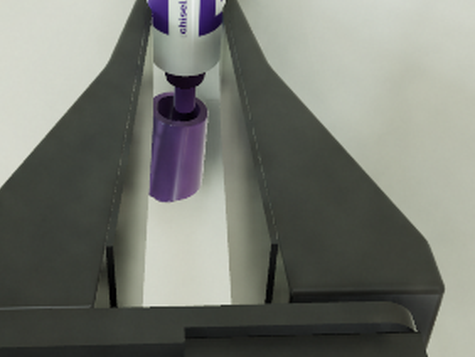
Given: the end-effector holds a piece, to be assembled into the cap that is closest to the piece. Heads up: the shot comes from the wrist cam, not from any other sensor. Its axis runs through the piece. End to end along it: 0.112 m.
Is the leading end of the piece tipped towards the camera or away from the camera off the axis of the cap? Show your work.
Leading end at [184, 111]
30 mm back along its center line: [186, 13]
If it were straight, that would be at [202, 1]
The difference has a component of 11.6 px towards the camera
At about 2.11 px/mm, that's 11.6 / 2.11 = 5.5 mm
Its rear end leans asin(5.5 / 30) = 11° that way, so its leading end points away from the camera
=> Away
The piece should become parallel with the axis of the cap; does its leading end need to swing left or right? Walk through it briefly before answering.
Leading end at [184, 111]
30 mm back along its center line: [186, 13]
If it were straight, that would be at [202, 1]
The difference has a component of 13.9 px left
At about 4.6 px/mm, that's 13.9 / 4.6 = 3.0 mm
Its rear end leans asin(3.0 / 30) = 6° that way, so its leading end points right
=> Left
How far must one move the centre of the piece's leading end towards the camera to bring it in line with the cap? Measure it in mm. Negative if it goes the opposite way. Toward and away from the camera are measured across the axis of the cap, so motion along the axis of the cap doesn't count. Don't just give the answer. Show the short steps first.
Leading end at [184, 111], cap at [178, 108]
Gap along the axis ≈ 4.5 mm
Pushed straight in, it lands at [182, 126]
Its miss has a component of 17.4 px towards the camera
Scale that way ≈ 2.39 px/mm
Offset = 17.4 / 2.39 = 7.3 mm
=> -7.3
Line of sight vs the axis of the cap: 55°
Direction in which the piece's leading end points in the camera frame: [-0.04, 0.77, 0.64]
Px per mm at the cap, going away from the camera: 2.3
